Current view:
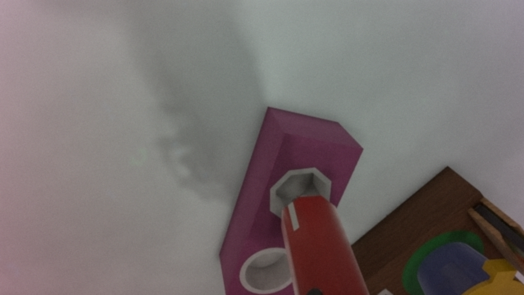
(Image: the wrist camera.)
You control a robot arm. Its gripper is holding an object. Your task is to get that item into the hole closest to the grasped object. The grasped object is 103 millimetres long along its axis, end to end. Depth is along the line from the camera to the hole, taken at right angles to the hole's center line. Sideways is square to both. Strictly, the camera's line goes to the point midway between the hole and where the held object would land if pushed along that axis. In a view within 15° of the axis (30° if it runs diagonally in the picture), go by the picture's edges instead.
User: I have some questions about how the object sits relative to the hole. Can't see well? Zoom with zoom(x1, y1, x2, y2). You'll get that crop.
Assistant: zoom(200, 115, 380, 295)
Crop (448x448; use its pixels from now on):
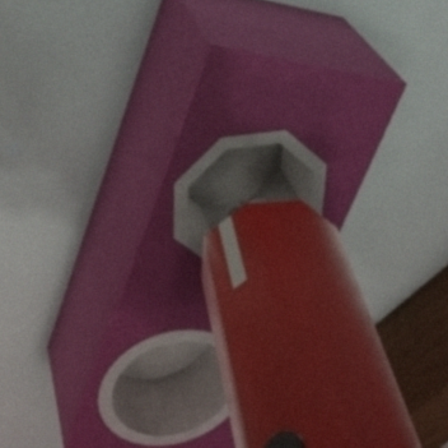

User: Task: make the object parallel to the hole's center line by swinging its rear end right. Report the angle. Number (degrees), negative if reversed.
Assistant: +8.1

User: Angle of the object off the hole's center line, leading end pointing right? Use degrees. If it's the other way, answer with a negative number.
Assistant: +8.1

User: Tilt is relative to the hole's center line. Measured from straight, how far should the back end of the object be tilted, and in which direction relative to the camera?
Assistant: 2.4°, toward the camera

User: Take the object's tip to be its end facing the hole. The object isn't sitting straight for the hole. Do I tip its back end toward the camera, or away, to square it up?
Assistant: Toward

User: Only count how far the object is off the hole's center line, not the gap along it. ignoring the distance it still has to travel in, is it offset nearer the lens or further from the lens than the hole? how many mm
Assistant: further from the lens, 3.0 mm

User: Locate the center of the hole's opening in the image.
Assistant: (250, 201)

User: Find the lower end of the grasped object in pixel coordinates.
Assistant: (257, 213)

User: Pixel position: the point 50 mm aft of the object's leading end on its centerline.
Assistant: (299, 360)

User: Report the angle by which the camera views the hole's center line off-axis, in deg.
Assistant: 39.1 degrees

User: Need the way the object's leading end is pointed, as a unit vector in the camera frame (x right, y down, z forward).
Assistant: [-0.10, -0.55, 0.83]

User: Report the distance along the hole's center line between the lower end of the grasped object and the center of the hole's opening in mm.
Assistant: 2.0 mm

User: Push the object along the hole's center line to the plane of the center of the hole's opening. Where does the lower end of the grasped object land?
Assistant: (254, 208)
